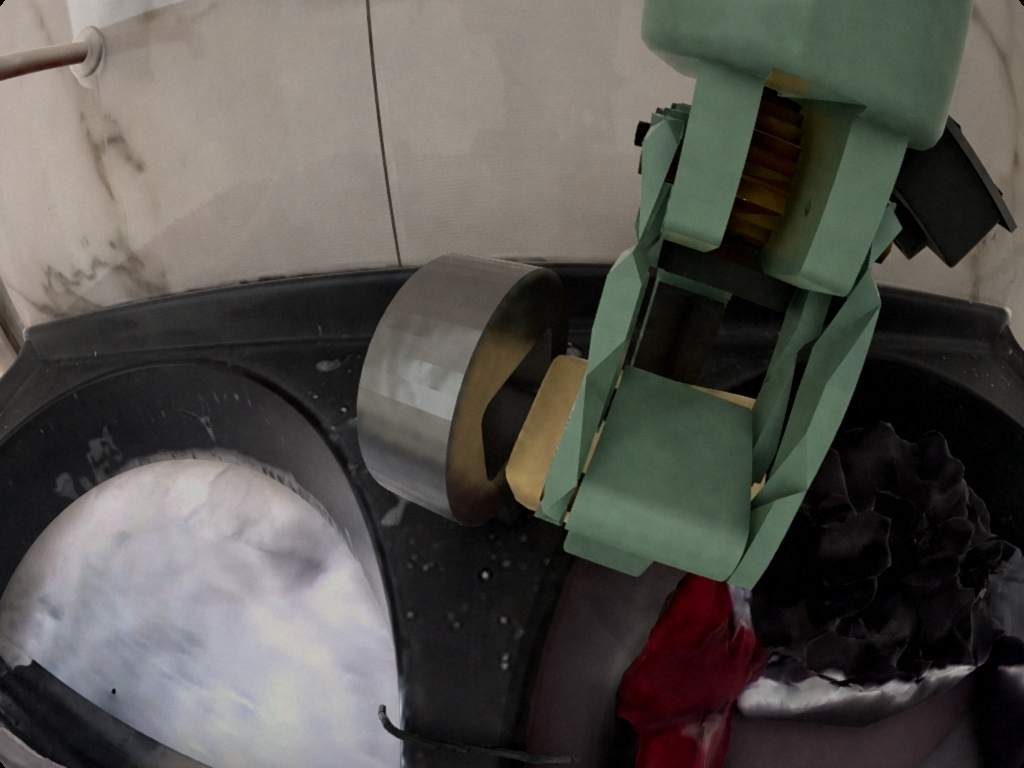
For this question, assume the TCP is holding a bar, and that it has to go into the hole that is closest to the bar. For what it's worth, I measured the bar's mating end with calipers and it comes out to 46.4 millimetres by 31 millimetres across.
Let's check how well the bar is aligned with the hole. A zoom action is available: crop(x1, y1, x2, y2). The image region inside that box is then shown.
crop(390, 180, 820, 610)
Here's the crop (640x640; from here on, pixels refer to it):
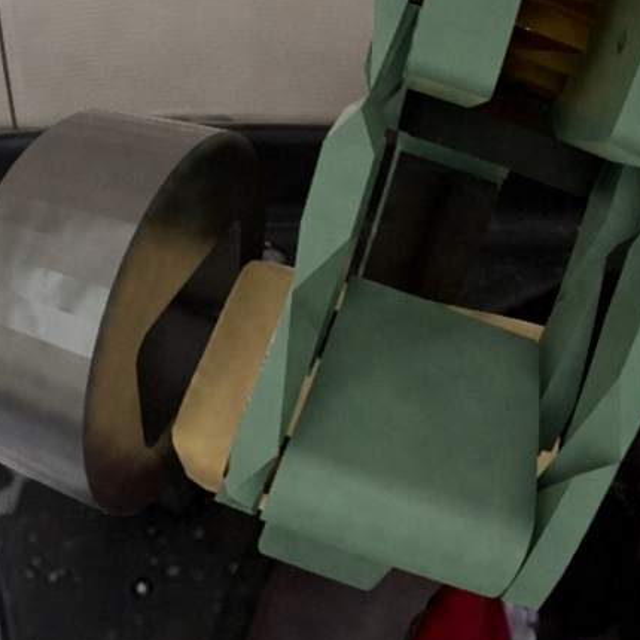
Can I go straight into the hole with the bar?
No. Tilt the bar's rear end 2° toward the bottom of the picture and 2° nearer to the camera, pivoting on its leading end. Twist it 17° clockwise, as seen from its rear end. Move the bar 6.8 mm toward the top of the picture and 7.3 mm nearer to the camera. Then guide it straight in.
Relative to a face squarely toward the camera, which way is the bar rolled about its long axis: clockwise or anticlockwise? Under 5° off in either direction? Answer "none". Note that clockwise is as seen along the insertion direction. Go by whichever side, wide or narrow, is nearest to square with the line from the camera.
Clockwise
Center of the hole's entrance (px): (195, 330)
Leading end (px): (212, 370)
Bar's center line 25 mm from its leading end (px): (323, 402)
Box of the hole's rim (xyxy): [133, 209, 241, 459]
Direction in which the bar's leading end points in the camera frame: [-0.92, -0.25, 0.32]
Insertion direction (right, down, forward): [-0.89, -0.28, 0.35]
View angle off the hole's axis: 71°
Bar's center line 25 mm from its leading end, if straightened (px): (322, 406)
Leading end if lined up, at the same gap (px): (212, 336)
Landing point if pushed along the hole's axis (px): (195, 364)
